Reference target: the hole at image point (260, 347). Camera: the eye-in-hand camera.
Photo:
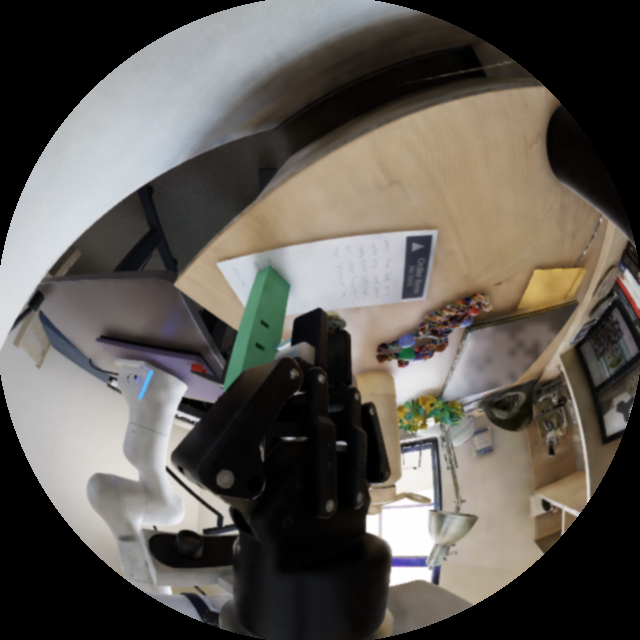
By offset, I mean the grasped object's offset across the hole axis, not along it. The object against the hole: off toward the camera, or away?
away

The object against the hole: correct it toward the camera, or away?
toward the camera

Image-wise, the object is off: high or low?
Low

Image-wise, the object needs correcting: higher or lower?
Higher

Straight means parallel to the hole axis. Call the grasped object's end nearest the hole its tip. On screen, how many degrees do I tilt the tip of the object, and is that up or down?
6°, up

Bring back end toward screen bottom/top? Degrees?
Toward screen bottom, 6°

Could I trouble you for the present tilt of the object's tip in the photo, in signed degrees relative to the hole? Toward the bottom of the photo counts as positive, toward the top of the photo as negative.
+6°
